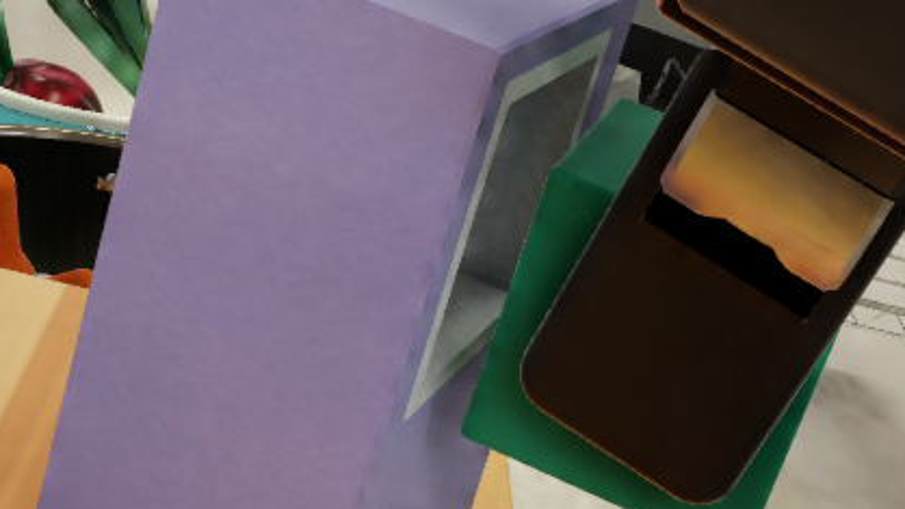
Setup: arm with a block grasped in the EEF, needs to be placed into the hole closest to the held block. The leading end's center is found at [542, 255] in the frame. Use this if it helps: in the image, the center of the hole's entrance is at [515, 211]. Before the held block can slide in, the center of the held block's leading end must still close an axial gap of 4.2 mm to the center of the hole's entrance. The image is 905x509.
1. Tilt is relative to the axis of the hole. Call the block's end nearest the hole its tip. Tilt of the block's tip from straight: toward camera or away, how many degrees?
Toward, 4°

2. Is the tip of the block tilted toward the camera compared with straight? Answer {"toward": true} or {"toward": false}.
{"toward": true}

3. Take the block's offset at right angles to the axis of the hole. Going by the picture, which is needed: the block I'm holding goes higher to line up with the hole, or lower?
higher

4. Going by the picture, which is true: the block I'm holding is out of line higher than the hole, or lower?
lower
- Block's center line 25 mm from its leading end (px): [773, 353]
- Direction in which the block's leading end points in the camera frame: [-0.91, -0.37, 0.19]
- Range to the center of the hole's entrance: 16.2 cm
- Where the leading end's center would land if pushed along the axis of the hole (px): [505, 240]
